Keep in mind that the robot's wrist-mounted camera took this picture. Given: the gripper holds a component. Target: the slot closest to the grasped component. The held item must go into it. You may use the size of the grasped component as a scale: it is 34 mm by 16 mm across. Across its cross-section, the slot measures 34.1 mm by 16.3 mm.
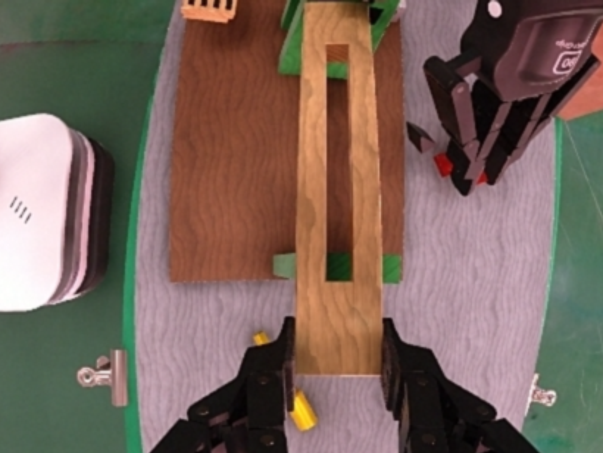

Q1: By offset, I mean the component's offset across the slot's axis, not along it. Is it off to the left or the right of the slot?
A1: left
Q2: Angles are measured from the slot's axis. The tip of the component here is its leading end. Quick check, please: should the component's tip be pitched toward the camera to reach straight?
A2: Yes
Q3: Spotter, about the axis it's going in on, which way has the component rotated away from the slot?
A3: Counterclockwise
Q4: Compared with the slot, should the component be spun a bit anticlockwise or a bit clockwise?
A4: clockwise
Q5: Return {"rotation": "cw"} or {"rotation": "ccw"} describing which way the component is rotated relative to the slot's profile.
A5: {"rotation": "ccw"}
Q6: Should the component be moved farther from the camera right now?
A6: Yes
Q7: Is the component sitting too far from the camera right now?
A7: No
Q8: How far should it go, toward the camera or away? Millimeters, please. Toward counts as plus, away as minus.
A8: -4.1 mm
